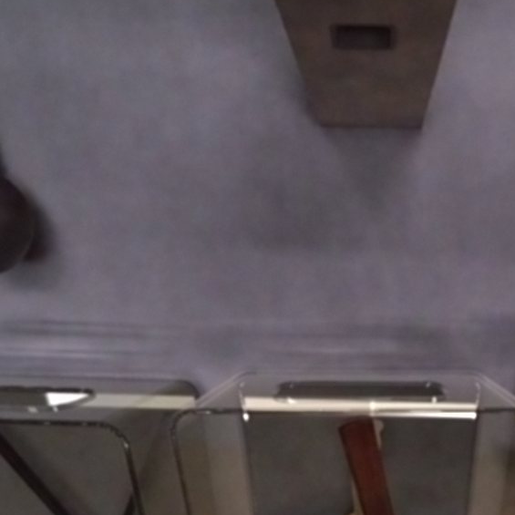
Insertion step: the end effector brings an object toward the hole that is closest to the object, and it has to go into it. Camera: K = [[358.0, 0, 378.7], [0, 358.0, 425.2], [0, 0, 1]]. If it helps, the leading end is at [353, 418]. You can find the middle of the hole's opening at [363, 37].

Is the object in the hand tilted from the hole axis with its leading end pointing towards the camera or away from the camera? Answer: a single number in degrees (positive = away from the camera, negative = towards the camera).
+7
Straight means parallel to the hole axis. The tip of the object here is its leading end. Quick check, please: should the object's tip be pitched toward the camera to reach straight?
Yes
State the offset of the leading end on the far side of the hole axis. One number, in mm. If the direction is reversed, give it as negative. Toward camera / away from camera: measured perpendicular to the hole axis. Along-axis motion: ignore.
+5.0
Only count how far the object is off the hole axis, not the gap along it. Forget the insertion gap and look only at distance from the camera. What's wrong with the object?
Too far from the camera.
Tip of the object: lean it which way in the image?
Right
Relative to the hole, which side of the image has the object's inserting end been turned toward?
Left
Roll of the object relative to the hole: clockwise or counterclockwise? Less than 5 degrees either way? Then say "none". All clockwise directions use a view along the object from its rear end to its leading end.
clockwise
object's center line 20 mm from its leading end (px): [364, 459]
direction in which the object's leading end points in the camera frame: [-0.23, -0.94, -0.24]
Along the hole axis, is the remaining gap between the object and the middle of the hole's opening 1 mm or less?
no
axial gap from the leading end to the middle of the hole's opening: 127.9 mm
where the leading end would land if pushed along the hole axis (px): [349, 47]
